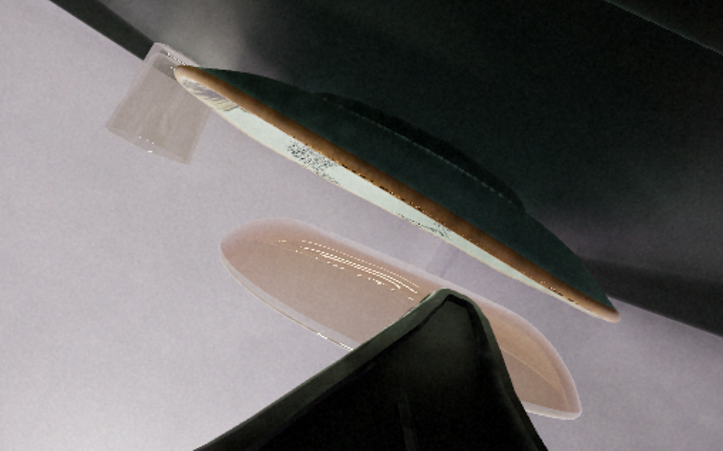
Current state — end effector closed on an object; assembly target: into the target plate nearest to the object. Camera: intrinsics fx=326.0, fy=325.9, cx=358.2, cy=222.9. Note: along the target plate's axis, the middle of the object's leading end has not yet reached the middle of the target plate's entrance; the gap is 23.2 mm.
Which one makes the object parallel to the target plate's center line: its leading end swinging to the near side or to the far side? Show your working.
If it were straight, the object would be seen about 96° from end-on
It's seen about 92° from end-on
Its rear end leans 96 - 92 = 4° to the near side, so its leading end points to the far side
Answer: near side
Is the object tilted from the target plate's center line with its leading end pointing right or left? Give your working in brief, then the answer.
Leading end at (396, 260)
20 mm back along its center line: (379, 301)
If it were straight, that would be at (376, 298)
The difference has a component of 4.4 px right
At about 2.21 px/mm, that's 4.4 / 2.21 = 2.0 mm
Its rear end leans asin(2.0 / 20) = 6° that way, so its leading end points left
Answer: left
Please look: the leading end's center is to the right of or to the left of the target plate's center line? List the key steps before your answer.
Leading end at (396, 260), target plate at (379, 196)
Gap along the axis ≈ 23.2 mm
Pushed straight in, it lands at (421, 216)
Its miss has a component of 45.7 px right
Scale that way ≈ 2.08 px/mm
Offset = 45.7 / 2.08 = 22.0 mm
Answer: right
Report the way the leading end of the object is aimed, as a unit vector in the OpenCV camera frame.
[0.39, -0.92, 0.03]
